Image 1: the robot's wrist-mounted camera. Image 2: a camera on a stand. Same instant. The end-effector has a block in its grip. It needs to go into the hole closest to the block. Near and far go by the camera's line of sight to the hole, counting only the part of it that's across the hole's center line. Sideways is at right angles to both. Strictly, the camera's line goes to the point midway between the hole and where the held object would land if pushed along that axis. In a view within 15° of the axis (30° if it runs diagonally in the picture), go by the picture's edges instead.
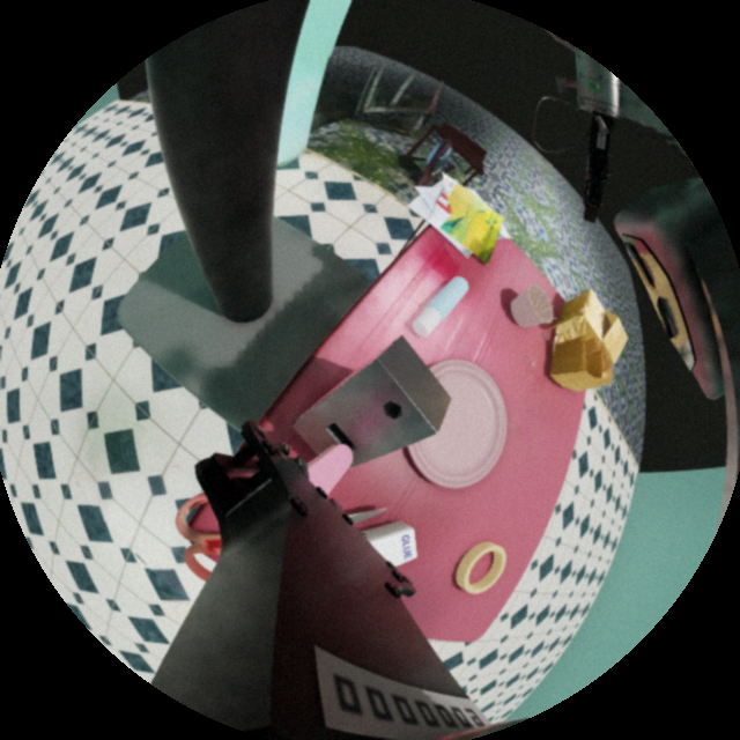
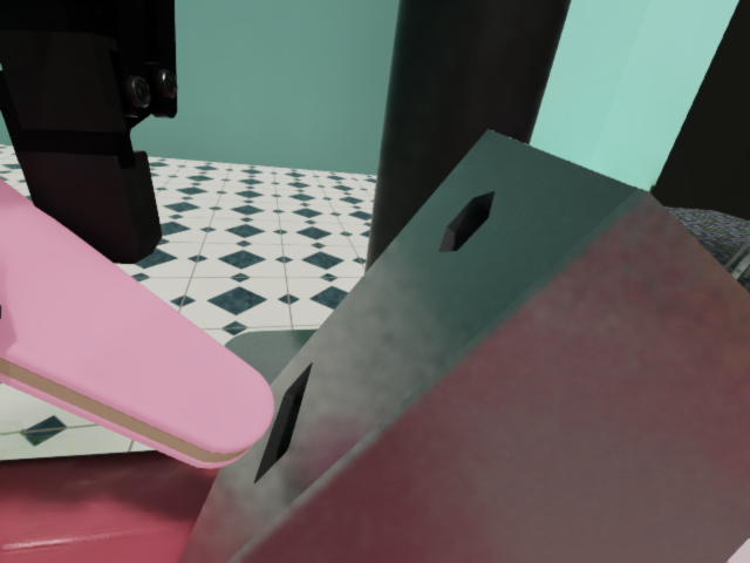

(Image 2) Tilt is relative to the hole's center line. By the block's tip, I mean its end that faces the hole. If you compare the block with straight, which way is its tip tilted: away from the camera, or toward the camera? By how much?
Toward the camera, 4 degrees
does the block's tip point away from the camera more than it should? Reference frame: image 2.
no
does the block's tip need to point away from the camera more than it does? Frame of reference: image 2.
yes
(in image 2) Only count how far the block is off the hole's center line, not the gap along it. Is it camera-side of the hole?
Yes.
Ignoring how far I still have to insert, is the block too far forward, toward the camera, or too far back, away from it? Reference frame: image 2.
It's too far forward.
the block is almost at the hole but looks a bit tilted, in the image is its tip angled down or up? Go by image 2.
its tip is angled down.
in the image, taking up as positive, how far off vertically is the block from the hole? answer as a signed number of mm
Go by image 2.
-5.2 mm
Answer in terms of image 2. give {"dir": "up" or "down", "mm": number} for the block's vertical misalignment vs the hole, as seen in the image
{"dir": "down", "mm": 5.2}
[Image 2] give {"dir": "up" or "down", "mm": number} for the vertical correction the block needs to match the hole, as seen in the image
{"dir": "up", "mm": 5.2}
